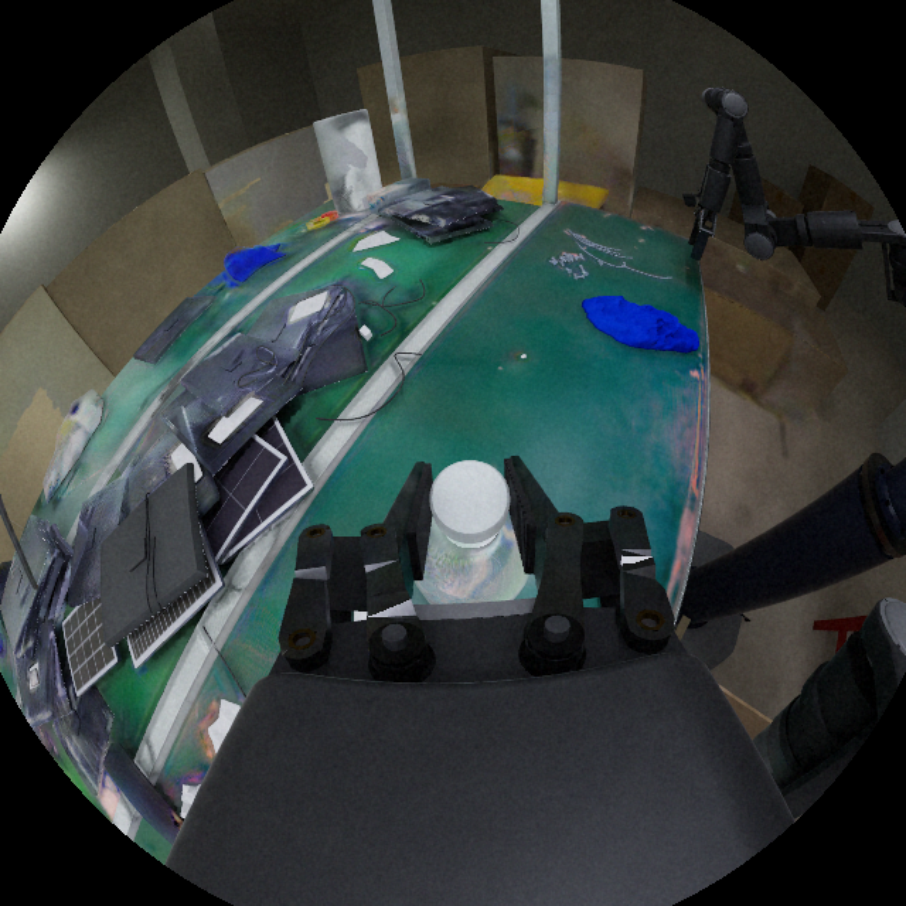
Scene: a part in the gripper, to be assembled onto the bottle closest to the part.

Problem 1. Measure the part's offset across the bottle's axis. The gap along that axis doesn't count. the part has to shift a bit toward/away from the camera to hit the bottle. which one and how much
toward, 1.7 mm
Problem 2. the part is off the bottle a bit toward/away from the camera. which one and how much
away, 1.7 mm
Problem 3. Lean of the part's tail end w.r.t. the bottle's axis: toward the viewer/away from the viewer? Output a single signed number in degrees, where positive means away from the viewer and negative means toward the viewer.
-7.0
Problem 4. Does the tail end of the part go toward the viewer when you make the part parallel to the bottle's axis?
no
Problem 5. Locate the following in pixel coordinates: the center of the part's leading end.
(470,506)
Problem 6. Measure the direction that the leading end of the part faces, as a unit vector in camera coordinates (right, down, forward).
[0.06, 0.40, 0.91]
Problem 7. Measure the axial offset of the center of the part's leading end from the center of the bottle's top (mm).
13.7 mm
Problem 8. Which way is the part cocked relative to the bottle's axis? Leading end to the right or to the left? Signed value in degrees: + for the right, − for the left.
-0.6
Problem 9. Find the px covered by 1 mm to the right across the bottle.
2.0
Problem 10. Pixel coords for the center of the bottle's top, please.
(471,519)
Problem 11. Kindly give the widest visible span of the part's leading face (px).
76 px
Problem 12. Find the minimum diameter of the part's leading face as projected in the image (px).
72 px
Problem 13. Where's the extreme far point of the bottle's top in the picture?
(468,492)
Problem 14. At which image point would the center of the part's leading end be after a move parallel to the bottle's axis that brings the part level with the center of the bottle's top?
(471,516)
